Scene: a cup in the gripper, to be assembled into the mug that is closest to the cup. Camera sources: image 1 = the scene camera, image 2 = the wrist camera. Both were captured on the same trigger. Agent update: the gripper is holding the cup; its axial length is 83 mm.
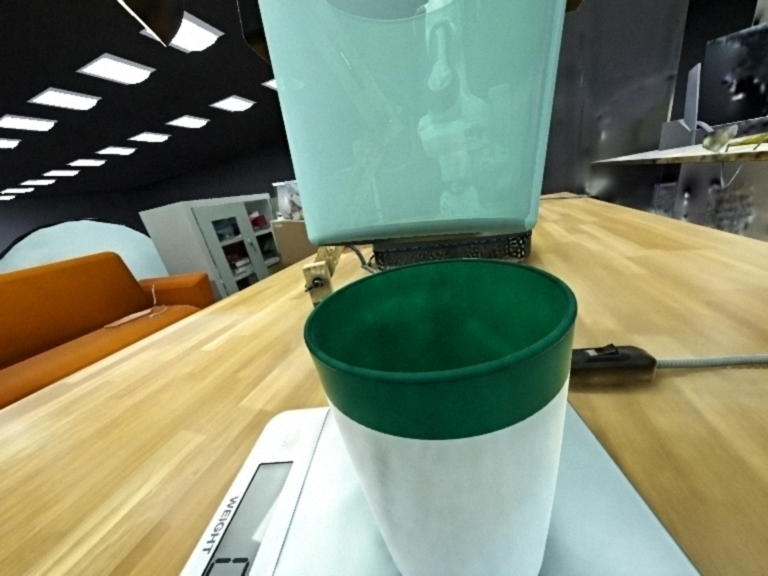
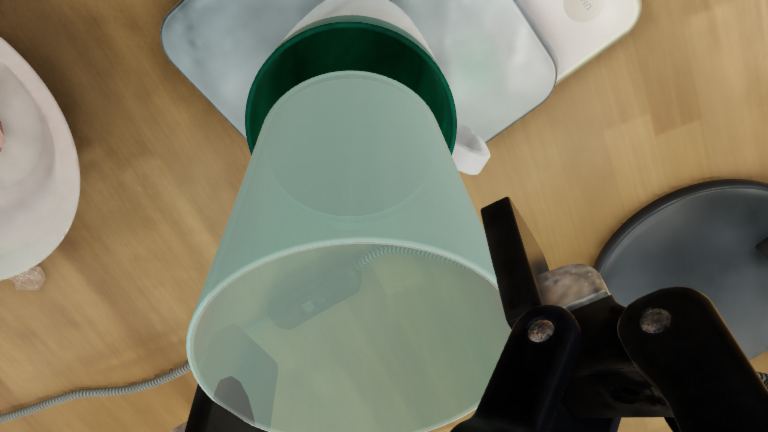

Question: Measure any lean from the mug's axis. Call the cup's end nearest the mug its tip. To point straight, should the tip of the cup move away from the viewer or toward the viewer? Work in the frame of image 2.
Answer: away
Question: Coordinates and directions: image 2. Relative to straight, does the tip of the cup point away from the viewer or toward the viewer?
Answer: toward
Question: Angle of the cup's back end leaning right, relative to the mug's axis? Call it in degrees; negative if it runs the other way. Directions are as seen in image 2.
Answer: +4
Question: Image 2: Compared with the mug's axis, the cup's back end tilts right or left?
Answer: right
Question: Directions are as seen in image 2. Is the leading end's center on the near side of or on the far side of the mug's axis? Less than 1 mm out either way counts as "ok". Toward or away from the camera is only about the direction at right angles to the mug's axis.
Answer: ok
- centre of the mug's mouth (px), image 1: [426, 294]
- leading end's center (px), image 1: [416, 240]
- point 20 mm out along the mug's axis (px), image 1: [416, 229]
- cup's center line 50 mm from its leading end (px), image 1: [408, 42]
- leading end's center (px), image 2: [350, 149]
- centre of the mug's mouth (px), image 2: [351, 131]
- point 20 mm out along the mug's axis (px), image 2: [349, 153]
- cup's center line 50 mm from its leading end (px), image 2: [354, 258]
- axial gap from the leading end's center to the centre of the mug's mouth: 16.9 mm
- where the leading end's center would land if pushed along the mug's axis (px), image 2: [352, 130]
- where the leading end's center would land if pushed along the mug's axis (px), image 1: [424, 294]
